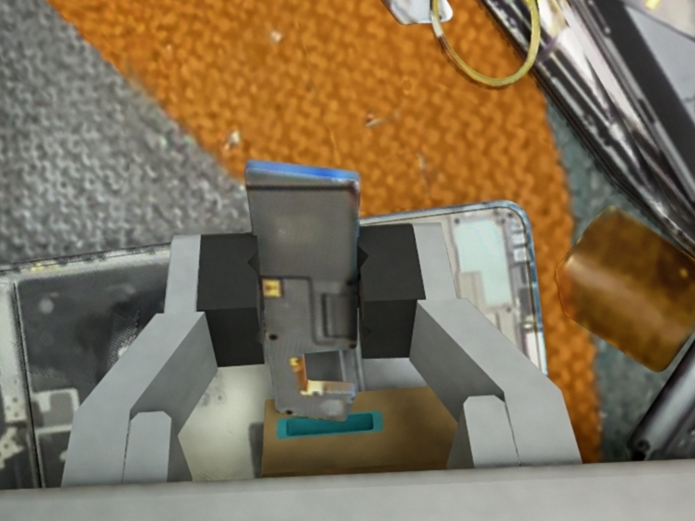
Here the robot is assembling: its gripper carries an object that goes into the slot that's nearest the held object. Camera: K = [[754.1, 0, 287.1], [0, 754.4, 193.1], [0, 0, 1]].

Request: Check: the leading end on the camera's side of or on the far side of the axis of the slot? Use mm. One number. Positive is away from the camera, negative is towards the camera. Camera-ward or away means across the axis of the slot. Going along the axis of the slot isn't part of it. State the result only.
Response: 0.4
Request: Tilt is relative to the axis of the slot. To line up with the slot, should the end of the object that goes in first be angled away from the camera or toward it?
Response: toward
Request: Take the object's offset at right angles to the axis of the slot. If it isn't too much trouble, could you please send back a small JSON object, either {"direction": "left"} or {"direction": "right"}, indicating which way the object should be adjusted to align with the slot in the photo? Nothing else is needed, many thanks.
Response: {"direction": "right"}
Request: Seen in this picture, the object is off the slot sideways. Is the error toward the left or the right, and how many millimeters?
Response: Toward the left, 3.0 mm
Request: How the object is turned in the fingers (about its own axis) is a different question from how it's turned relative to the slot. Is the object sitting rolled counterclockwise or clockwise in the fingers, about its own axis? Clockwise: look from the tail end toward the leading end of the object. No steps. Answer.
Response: clockwise
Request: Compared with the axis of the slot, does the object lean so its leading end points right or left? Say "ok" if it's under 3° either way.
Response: left
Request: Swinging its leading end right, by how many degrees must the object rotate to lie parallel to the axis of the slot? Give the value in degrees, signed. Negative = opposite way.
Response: 5.0
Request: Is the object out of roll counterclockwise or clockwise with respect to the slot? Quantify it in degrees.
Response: clockwise, 5.1°
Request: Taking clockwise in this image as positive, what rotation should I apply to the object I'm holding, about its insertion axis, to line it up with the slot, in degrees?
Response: -5.1°
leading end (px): (313, 415)
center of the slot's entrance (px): (329, 424)
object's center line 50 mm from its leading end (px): (308, 243)
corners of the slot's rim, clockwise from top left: (286, 419), (372, 413), (373, 429), (286, 436)
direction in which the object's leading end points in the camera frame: [0.04, 0.77, 0.63]
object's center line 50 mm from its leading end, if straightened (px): (280, 228)
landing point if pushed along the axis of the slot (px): (315, 425)
